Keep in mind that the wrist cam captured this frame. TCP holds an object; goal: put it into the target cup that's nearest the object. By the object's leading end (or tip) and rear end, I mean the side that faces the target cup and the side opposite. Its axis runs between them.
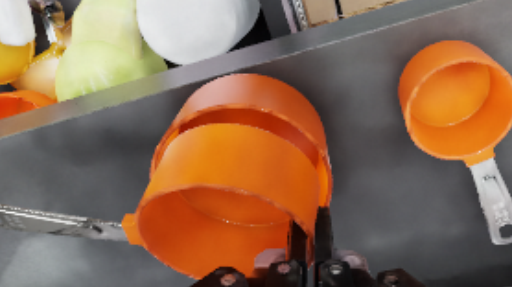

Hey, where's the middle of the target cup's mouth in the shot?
(241, 187)
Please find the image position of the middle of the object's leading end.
(241, 178)
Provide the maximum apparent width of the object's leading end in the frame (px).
159 px
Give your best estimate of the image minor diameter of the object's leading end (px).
99 px
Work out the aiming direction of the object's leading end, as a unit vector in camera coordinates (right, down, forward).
[0.10, -0.74, 0.67]
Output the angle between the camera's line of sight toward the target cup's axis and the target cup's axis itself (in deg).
33.9°
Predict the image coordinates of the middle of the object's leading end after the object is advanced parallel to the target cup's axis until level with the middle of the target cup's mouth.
(245, 161)
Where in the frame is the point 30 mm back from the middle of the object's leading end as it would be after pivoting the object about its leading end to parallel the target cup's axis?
(233, 218)
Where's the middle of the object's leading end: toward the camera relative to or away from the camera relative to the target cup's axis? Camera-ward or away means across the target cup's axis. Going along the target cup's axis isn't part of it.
Toward
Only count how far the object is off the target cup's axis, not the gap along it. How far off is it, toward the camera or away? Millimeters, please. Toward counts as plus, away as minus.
+15.2 mm
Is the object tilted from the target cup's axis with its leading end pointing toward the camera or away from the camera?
Toward
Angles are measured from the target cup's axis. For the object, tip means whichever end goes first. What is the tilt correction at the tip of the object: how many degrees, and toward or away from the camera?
18.7° away from the camera
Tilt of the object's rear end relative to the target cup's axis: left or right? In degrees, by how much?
Left, 2.2°
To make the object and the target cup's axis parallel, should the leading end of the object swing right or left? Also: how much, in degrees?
Left, 2.2°
